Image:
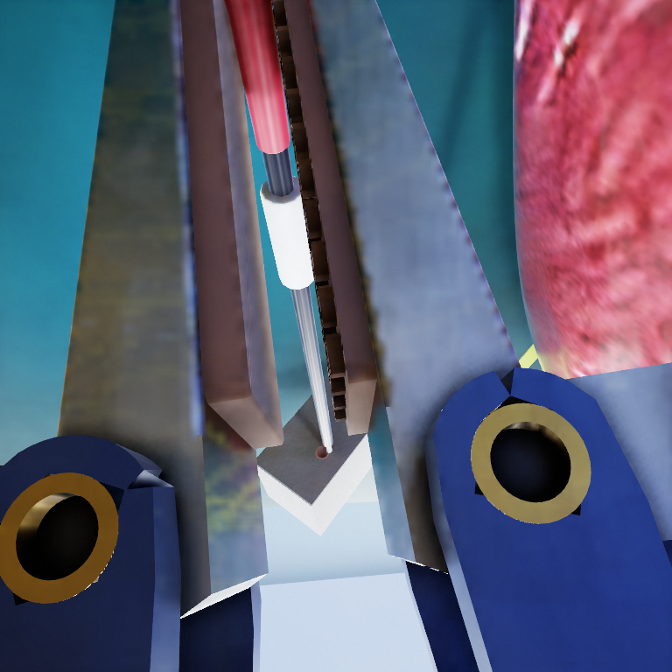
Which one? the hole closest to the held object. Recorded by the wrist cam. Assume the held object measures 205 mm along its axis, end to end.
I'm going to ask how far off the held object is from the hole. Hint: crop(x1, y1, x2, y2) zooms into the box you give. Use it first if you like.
crop(300, 390, 400, 490)
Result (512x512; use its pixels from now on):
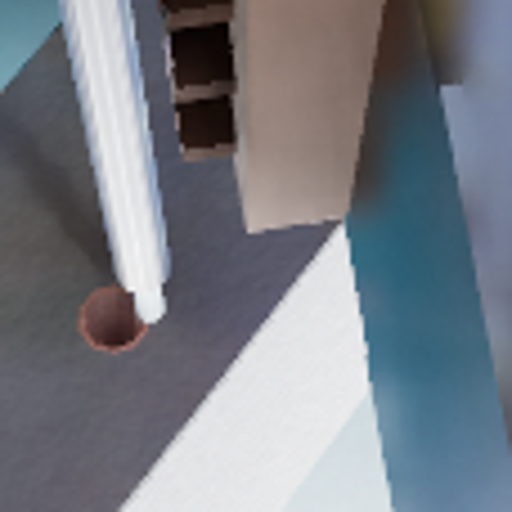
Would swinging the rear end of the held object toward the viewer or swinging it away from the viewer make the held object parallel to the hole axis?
Away
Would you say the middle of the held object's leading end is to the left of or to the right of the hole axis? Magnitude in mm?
3.0 mm right
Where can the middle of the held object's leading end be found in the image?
(149, 308)
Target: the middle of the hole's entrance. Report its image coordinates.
(113, 318)
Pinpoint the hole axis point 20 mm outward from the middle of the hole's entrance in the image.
(89, 202)
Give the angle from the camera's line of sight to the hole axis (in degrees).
25
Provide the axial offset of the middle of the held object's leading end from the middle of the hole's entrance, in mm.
1.1
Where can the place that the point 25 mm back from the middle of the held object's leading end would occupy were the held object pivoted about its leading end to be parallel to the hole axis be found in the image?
(122, 157)
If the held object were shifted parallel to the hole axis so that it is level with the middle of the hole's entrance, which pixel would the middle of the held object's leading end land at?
(151, 313)
